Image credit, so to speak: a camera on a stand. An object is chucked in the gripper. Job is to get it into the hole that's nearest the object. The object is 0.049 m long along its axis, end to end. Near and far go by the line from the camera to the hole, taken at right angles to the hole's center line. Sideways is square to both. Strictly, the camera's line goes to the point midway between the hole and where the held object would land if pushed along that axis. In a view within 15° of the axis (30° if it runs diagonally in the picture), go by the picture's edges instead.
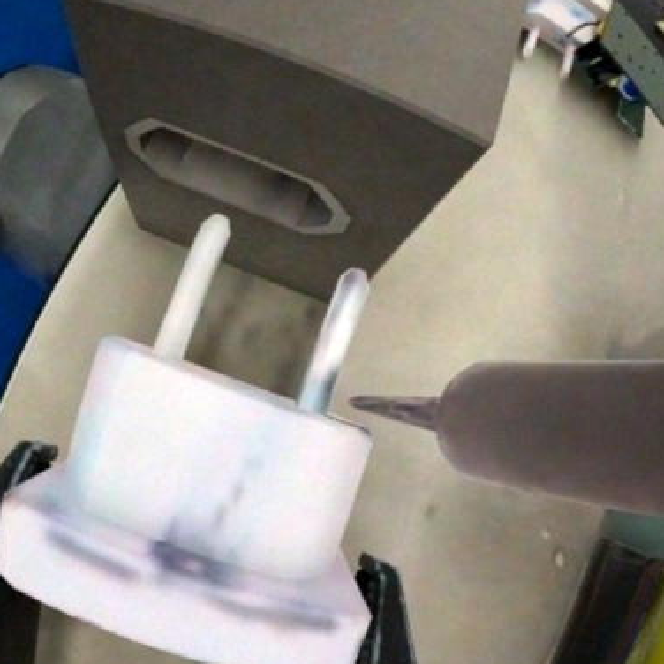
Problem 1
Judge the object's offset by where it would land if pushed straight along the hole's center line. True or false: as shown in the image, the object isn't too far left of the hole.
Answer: True
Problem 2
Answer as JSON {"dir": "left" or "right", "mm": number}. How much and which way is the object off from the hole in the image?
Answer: {"dir": "right", "mm": 11.7}
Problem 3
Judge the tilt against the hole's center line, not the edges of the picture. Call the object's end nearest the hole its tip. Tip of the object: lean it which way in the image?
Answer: Right
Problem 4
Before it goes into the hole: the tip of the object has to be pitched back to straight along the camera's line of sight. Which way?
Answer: Away from the lens
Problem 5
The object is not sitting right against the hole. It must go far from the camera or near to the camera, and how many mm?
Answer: Far from the camera, by 18.0 mm.
